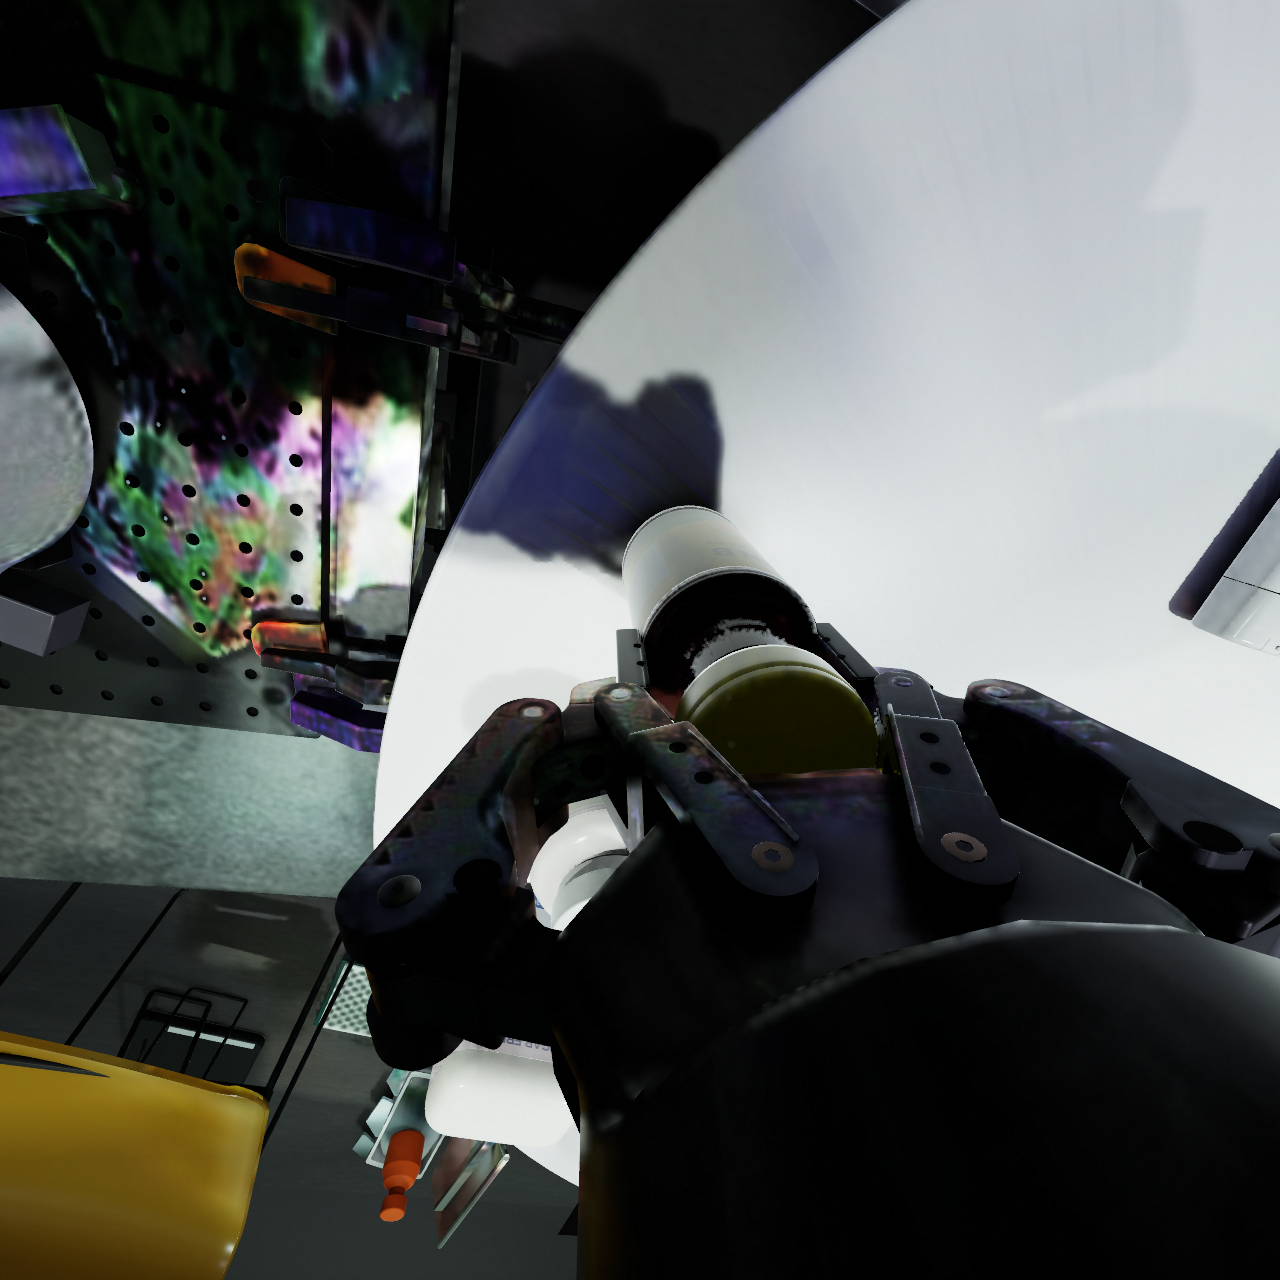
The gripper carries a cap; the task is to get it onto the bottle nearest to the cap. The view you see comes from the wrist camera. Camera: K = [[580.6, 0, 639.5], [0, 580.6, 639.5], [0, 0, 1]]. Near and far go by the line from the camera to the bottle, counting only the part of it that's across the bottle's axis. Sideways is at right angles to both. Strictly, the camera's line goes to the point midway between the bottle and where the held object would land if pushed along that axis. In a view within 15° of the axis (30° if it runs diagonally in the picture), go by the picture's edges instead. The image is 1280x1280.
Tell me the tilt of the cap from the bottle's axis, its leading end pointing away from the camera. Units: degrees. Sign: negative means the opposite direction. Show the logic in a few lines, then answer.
Leading end at (762, 727)
10 mm back along its center line: (774, 753)
If it were straight, that would be at (776, 755)
The difference has a component of 2.1 px toward the camera
At about 3.86 px/mm, that's 2.1 / 3.86 = 0.5 mm
Its rear end leans asin(0.5 / 10) = 3° that way, so its leading end points away from the camera
Answer: 3

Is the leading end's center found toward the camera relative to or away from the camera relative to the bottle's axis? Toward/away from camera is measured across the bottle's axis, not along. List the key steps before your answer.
Leading end at (762, 727), bottle at (754, 705)
Gap along the axis ≈ 10.8 mm
Pushed straight on, it lands at (749, 701)
Its miss has a component of 6.0 px toward the camera
Scale that way ≈ 3.5 px/mm
Offset = 6.0 / 3.5 = 1.7 mm
Answer: toward

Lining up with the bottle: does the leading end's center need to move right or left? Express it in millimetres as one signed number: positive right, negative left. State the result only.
0.6
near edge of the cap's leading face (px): (726, 655)
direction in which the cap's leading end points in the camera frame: [-0.06, -0.39, 0.92]
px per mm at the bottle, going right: 4.3
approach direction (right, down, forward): [-0.09, -0.43, 0.90]
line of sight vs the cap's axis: 35°
